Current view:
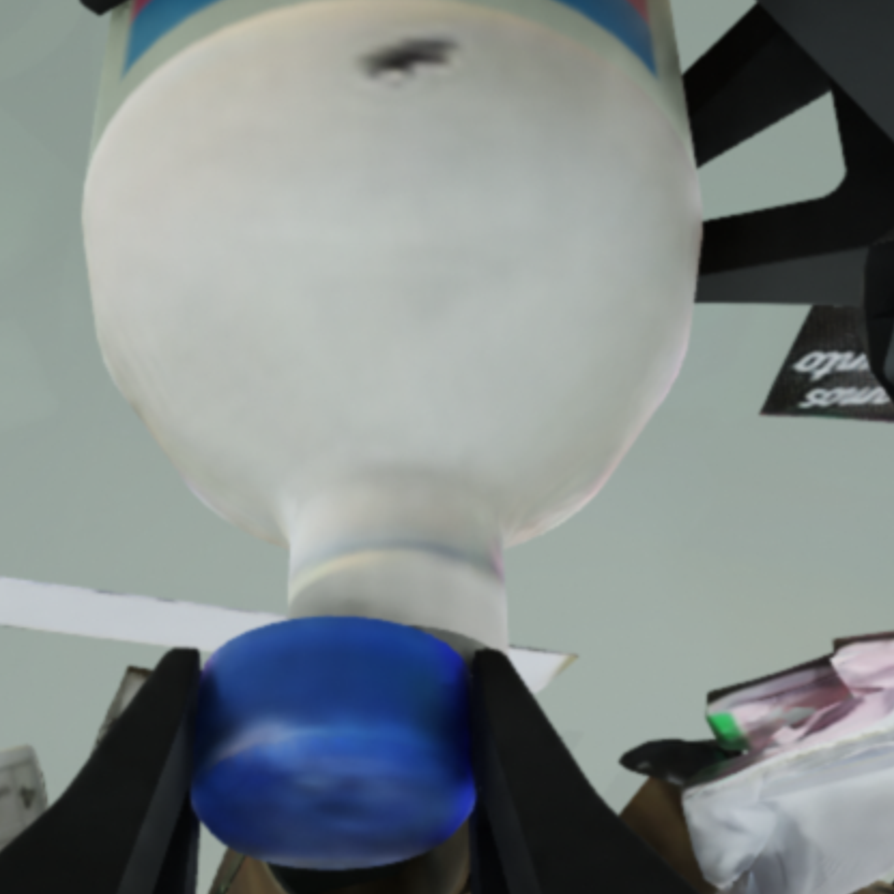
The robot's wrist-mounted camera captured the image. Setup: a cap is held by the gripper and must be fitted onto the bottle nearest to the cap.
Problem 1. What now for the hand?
Move the cap 6 mm to the right and 3 mm further from the camera. Then push it straight on.
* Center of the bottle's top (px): (397, 683)
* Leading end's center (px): (336, 685)
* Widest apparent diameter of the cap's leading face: 271 px
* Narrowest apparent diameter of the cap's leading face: 131 px
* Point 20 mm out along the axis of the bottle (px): (398, 858)
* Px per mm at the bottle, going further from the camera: 4.5
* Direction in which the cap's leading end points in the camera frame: [-0.04, -0.82, 0.57]
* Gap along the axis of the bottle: 2 mm
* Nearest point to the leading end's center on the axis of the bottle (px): (397, 700)
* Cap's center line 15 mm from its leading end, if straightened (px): (334, 818)
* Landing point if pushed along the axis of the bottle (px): (337, 668)
